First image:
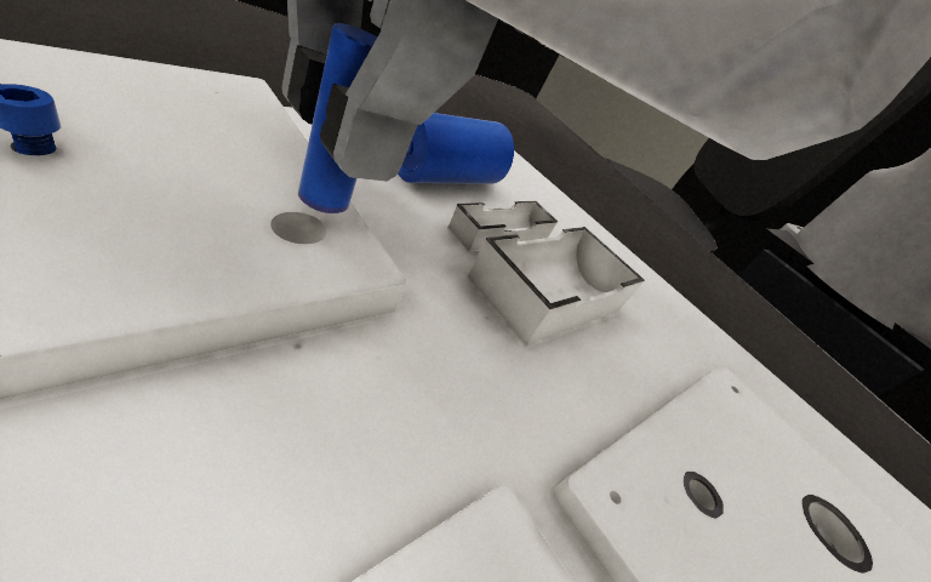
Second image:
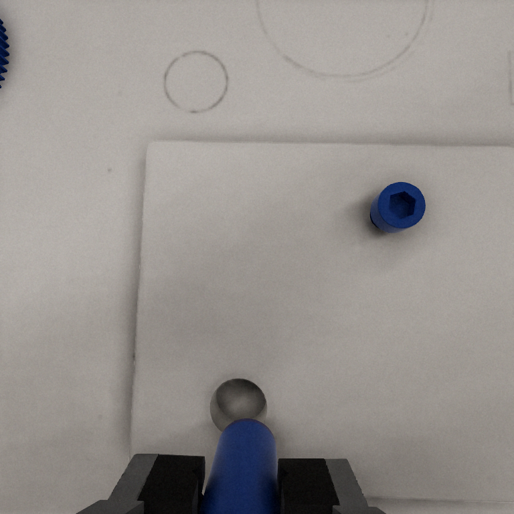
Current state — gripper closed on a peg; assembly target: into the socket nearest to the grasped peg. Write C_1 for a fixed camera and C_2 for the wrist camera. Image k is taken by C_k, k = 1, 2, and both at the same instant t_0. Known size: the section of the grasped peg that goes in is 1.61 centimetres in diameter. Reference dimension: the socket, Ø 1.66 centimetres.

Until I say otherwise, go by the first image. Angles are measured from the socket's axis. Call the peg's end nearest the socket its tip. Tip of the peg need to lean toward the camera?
No
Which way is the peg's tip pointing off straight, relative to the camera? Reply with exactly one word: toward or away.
toward
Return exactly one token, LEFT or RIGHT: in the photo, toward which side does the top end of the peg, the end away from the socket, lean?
RIGHT
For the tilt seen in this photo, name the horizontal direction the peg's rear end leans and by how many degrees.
Right, 3°
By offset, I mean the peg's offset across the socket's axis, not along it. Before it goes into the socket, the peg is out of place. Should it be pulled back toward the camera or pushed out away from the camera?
Pulled back
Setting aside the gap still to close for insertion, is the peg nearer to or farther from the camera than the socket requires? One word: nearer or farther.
farther
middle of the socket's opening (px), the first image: (299, 227)
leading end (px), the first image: (323, 200)
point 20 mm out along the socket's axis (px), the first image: (307, 172)
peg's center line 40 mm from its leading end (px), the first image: (353, 75)
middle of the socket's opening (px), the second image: (238, 407)
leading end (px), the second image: (247, 447)
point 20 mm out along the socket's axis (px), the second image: (232, 432)
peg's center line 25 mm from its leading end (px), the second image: (241, 504)
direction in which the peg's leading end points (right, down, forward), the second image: [0.02, 0.03, 1.00]
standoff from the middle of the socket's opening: 8.0 mm
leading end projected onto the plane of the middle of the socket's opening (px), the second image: (248, 436)
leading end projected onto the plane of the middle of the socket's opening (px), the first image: (320, 219)
